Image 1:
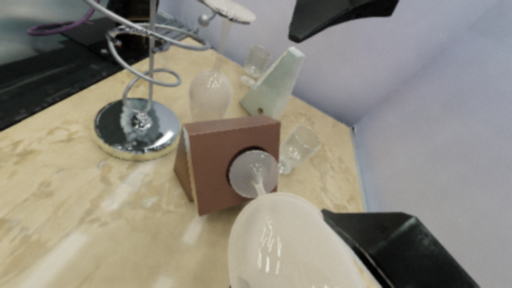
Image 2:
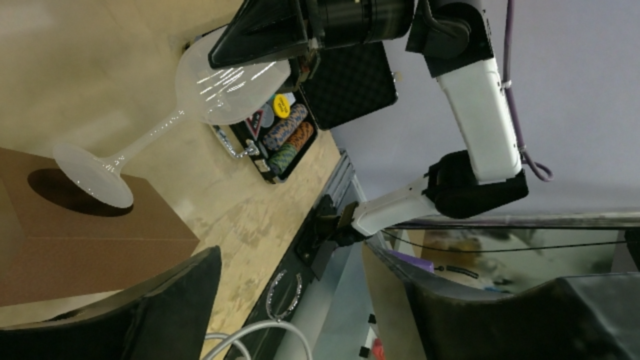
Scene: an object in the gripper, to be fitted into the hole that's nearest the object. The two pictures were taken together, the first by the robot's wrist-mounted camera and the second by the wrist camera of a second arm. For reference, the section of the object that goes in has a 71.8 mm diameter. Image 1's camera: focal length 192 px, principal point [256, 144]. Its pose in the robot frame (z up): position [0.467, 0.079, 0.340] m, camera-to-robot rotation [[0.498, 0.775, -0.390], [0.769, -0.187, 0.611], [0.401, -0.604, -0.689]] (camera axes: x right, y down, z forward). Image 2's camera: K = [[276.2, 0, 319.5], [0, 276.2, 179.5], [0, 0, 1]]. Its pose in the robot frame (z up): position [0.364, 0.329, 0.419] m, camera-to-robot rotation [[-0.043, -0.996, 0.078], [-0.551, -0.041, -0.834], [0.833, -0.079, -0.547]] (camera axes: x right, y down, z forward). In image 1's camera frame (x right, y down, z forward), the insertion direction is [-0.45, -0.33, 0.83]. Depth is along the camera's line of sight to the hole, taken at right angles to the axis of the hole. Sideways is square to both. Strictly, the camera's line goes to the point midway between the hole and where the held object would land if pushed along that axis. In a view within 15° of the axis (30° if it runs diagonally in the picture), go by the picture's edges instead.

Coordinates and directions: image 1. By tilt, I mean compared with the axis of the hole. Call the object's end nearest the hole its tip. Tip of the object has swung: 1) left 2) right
2

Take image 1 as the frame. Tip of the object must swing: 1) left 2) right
1

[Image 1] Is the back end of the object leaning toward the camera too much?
Yes

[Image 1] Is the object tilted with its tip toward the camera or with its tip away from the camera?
It's tilted 17.9° with its tip away from the camera.

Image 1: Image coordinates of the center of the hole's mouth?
[250, 169]

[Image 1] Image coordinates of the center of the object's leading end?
[254, 174]

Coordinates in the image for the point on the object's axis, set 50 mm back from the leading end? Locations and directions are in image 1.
[260, 190]

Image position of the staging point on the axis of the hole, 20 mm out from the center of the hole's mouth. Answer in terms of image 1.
[256, 175]

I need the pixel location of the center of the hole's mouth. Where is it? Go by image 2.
[86, 192]

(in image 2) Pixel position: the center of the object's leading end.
[95, 177]

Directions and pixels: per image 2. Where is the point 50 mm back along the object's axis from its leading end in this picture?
[143, 141]

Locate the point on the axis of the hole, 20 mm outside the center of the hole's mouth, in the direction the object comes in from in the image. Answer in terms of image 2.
[97, 172]

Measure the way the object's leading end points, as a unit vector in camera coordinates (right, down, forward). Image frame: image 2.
[-0.75, 0.65, -0.16]

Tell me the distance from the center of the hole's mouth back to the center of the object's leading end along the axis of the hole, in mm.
15 mm

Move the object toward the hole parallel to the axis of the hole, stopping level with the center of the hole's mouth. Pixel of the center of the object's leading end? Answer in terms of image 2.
[86, 192]

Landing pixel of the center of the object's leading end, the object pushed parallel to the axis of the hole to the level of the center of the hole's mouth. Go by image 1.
[250, 169]

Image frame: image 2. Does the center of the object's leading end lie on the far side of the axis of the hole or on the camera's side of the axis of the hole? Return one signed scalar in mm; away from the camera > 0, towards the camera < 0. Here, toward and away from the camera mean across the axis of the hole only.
0

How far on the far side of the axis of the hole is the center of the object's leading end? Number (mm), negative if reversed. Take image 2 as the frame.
0
